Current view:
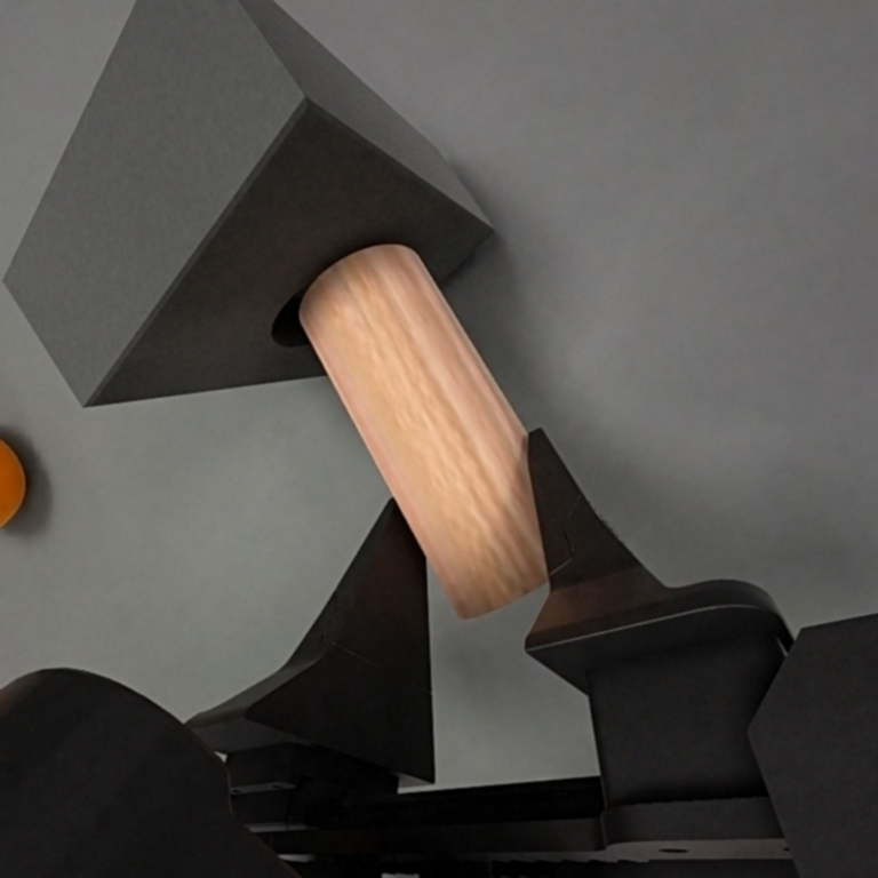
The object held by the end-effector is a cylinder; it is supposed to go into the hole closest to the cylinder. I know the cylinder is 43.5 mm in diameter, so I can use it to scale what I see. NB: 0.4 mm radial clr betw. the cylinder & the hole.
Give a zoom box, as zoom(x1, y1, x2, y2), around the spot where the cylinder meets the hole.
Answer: zoom(210, 130, 740, 660)
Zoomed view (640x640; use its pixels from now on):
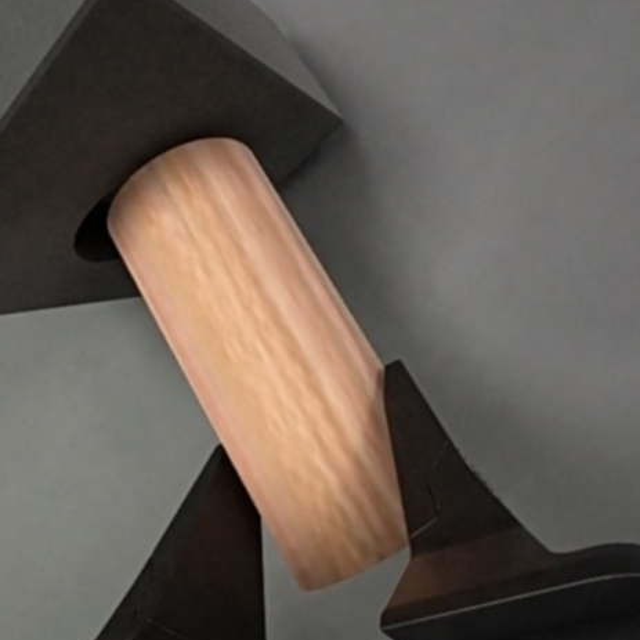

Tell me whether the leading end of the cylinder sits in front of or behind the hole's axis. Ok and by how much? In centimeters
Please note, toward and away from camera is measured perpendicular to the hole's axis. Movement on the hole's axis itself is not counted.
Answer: 0.46 cm in front

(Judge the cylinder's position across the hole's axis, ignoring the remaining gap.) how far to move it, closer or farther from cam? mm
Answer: farther, 4.6 mm

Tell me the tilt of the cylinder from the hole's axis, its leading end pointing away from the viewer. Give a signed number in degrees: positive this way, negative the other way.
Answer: 7

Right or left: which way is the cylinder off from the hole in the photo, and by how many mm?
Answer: Right, 10.6 mm

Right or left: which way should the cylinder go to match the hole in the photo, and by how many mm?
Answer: Left, 10.6 mm

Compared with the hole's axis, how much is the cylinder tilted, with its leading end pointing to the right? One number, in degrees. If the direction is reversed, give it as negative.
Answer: 5

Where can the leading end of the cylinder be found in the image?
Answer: (183, 197)

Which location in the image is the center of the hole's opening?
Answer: (146, 213)

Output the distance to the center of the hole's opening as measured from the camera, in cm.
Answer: 16.8 cm

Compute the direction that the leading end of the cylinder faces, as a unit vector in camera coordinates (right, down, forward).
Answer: [-0.49, -0.85, 0.19]

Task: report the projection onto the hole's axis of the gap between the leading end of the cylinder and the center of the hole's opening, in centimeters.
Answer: 0.42

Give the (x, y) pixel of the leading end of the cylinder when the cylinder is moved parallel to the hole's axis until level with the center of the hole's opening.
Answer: (174, 185)

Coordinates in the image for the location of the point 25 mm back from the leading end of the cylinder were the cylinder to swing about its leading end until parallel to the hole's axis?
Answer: (235, 273)
